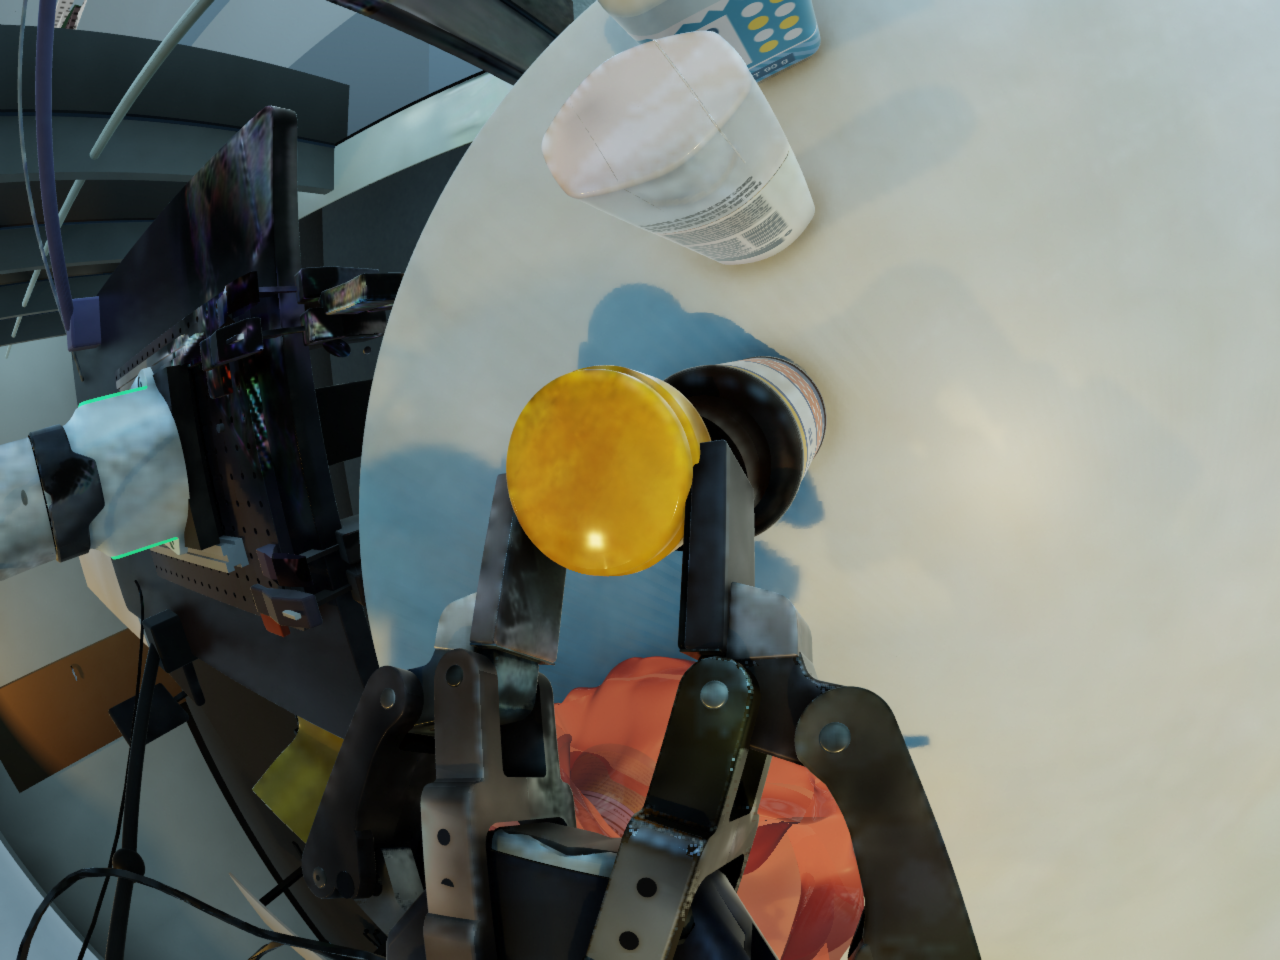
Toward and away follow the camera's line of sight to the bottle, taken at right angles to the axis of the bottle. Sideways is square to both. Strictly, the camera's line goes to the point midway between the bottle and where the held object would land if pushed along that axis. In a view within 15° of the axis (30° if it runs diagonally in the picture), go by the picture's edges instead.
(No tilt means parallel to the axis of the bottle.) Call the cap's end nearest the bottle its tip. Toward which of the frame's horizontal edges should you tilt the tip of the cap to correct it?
Toward the top edge

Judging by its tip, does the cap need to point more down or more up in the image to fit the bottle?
up

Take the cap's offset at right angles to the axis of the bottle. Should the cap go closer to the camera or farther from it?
Closer

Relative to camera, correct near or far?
Near

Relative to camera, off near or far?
Far

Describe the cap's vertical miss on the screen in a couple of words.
Too far up
